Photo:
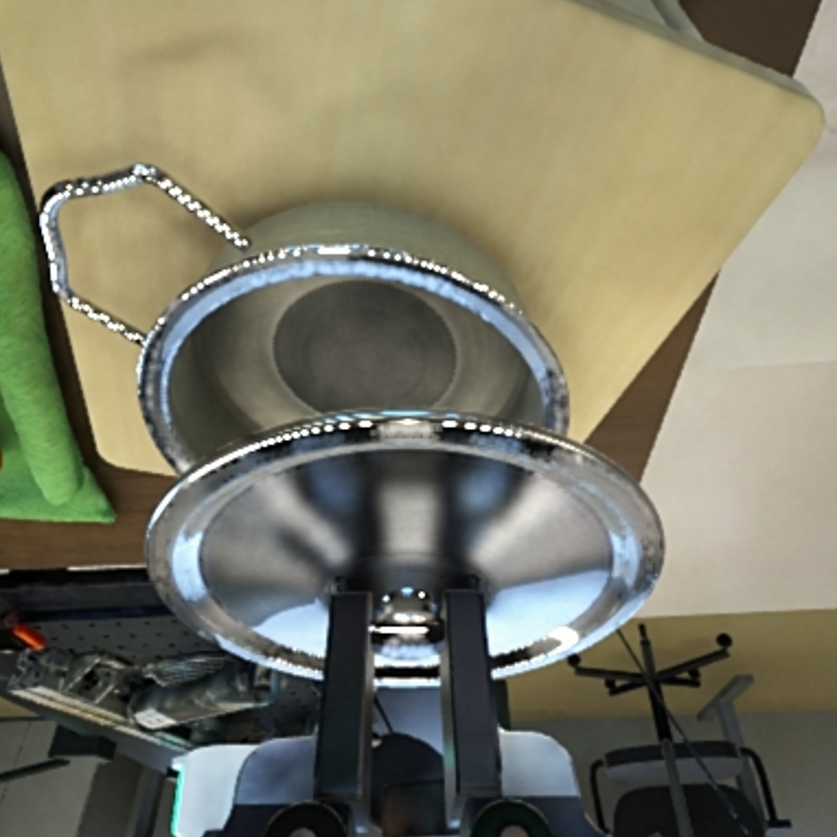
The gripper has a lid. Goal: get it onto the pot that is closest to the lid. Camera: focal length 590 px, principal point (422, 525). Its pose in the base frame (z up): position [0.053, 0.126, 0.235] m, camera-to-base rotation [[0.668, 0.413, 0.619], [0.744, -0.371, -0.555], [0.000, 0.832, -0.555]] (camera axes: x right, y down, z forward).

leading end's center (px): (407, 585)
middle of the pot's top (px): (359, 443)
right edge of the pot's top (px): (563, 455)
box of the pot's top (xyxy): [137, 245, 571, 550]
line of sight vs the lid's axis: 59.8 deg
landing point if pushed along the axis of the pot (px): (410, 442)
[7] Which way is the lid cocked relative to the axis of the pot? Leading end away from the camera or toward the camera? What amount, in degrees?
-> away, 2.2 deg
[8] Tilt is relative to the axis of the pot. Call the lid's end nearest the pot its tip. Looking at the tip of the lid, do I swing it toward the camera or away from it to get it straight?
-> Toward
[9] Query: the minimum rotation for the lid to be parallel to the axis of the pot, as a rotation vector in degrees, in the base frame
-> [2, 1, 0]
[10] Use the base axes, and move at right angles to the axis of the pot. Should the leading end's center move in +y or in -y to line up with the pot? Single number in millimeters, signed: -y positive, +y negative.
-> +9.3
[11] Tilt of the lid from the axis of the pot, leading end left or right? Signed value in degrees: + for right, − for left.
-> -0.8
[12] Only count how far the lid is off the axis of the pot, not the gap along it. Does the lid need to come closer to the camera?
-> No.
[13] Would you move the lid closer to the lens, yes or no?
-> No
